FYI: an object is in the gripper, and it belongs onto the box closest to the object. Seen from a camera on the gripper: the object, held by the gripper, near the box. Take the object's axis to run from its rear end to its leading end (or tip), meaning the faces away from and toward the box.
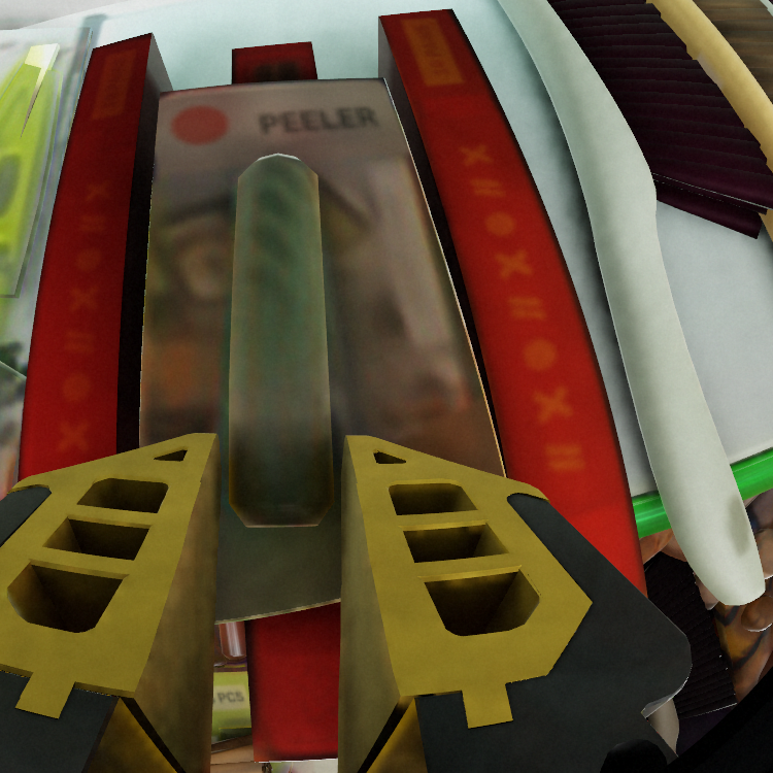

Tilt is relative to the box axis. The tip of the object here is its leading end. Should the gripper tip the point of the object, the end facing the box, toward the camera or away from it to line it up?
Toward the camera
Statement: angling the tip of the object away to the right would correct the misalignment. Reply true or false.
true
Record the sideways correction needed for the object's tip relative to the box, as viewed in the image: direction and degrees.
Right, 7°
